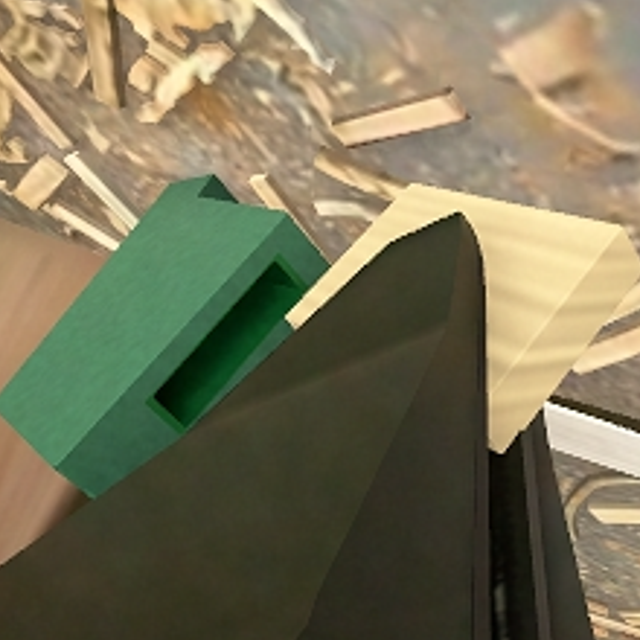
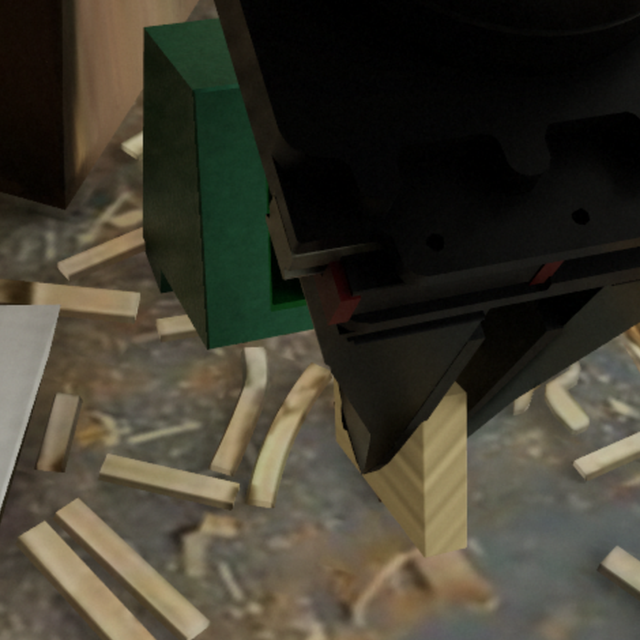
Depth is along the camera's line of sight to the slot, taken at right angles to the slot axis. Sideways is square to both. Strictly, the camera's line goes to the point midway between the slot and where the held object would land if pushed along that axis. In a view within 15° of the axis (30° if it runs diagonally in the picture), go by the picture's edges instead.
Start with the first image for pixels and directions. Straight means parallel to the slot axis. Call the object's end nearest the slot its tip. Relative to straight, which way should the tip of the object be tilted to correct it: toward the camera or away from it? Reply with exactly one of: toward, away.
toward
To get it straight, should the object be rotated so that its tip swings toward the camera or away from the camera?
Toward the camera
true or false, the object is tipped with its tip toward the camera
false
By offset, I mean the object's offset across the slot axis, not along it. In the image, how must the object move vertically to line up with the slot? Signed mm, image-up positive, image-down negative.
-18.6 mm
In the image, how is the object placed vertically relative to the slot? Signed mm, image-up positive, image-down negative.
+18.6 mm
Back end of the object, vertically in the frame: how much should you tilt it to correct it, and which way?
4.5°, up
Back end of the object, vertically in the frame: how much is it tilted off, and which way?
4.5°, down
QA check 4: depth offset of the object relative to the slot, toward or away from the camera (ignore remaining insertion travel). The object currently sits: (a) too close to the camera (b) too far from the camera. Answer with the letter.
b
